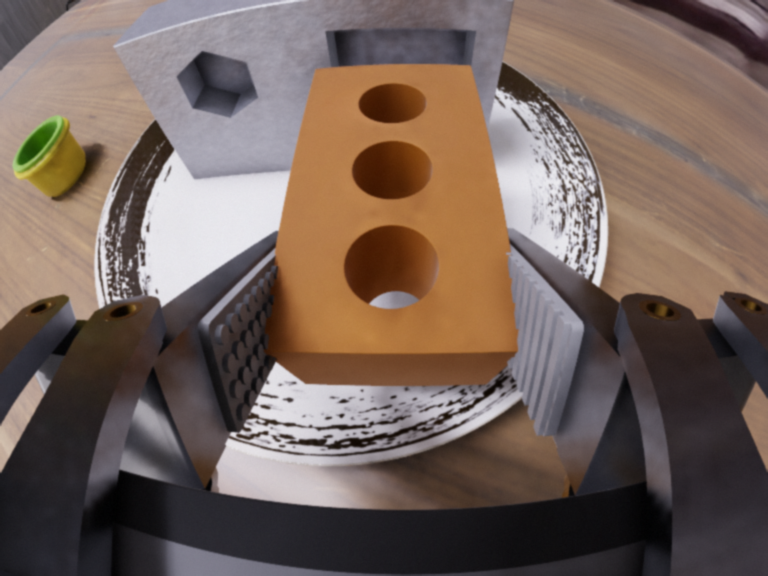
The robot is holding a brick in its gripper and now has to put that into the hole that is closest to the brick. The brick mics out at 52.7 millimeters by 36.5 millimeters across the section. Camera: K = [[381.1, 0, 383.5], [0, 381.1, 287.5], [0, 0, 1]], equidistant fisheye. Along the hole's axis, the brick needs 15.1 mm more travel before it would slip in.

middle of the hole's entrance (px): (401, 69)
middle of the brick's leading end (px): (394, 104)
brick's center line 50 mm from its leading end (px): (394, 211)
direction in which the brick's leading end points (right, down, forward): [0.02, -0.91, 0.42]
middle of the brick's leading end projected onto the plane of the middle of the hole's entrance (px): (394, 81)
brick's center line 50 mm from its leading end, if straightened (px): (394, 213)

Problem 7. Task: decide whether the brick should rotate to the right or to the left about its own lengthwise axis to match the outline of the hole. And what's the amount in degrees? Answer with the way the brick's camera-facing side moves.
right, 0.8 degrees

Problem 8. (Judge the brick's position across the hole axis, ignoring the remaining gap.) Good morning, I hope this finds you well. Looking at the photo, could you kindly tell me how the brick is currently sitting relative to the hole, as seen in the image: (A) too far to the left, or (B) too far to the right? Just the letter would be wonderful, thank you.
A

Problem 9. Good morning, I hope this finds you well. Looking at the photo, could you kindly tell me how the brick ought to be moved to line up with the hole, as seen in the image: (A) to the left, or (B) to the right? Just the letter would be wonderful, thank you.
B

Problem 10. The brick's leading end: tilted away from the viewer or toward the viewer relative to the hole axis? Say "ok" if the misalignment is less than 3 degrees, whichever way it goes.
ok

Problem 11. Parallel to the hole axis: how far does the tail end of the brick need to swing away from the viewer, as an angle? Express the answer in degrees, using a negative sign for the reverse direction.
1.0

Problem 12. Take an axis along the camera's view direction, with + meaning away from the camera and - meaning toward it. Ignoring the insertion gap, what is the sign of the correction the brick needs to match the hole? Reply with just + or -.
-

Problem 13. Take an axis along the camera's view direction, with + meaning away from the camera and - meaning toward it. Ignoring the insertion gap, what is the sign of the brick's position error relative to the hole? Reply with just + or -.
+
